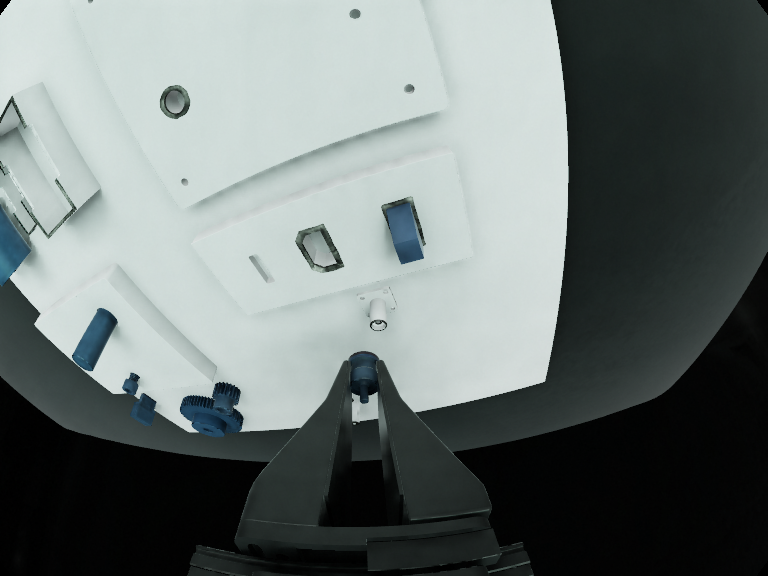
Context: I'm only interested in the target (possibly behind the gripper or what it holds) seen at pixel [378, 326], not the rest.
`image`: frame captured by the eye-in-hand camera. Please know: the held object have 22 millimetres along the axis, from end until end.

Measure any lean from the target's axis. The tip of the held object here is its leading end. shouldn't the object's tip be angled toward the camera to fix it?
yes
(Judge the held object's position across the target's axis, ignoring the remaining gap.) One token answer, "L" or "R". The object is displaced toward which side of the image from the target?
L
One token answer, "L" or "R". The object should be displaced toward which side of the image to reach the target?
R
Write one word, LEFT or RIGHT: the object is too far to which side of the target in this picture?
LEFT
